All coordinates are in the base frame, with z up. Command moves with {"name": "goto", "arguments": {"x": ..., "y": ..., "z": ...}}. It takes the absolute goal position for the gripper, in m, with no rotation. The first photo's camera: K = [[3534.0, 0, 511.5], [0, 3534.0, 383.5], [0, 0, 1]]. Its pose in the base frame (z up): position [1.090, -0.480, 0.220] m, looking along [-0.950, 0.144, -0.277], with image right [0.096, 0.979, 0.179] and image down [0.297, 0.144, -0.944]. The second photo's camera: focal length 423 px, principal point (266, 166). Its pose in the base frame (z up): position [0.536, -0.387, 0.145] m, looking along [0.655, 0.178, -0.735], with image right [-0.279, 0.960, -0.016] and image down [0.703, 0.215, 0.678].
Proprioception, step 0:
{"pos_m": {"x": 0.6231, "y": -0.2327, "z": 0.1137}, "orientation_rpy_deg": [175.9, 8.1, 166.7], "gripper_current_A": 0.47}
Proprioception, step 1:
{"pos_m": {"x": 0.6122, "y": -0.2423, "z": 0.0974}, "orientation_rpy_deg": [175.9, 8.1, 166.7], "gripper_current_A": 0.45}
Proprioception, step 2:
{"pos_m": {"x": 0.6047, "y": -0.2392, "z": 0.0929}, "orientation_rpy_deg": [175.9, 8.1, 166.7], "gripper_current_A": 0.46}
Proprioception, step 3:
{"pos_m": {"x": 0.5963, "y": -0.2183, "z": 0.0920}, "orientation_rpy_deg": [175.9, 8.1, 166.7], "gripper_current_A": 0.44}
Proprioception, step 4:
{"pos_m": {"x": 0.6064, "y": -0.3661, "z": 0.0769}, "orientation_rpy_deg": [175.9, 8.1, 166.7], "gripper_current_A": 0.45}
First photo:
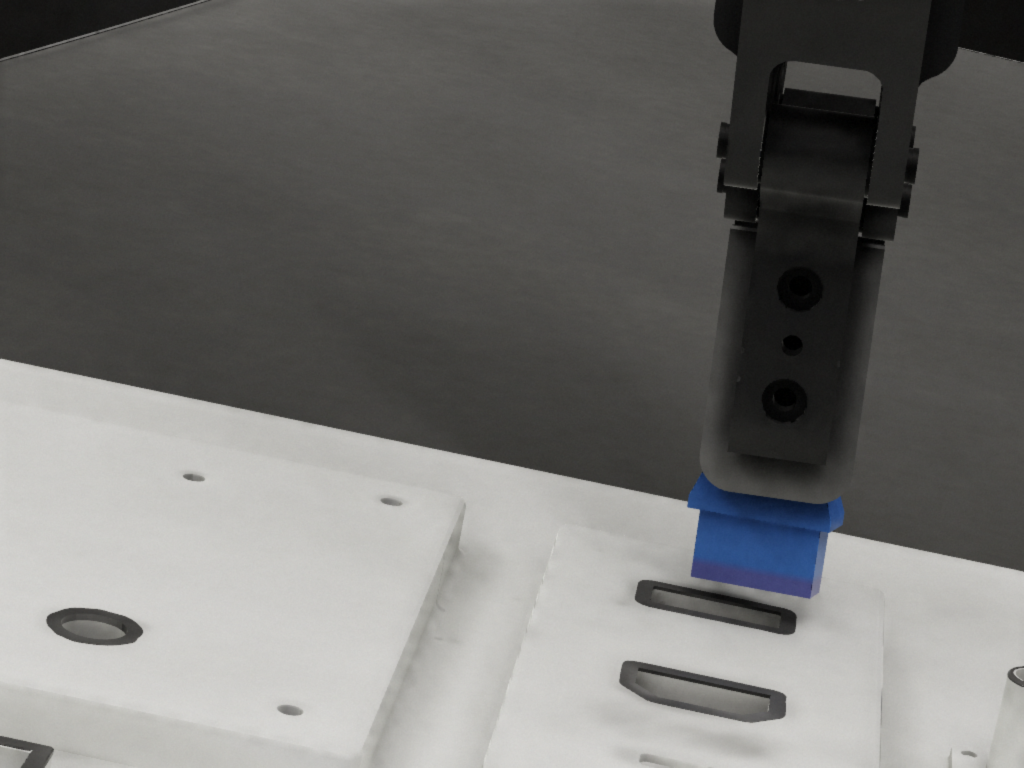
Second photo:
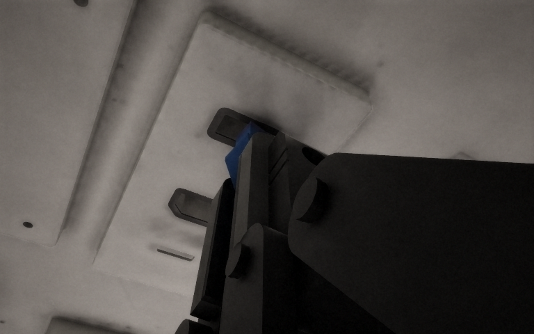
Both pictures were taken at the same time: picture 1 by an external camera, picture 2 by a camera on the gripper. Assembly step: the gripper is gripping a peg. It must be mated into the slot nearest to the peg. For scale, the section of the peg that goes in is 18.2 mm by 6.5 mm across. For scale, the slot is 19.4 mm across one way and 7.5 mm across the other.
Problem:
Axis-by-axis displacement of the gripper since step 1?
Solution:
{"x": -0.0058, "y": -0.1238, "z": -0.0205}
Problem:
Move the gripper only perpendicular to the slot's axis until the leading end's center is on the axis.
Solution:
{"name": "goto", "arguments": {"x": 0.6074, "y": -0.3713, "z": 0.0769}}
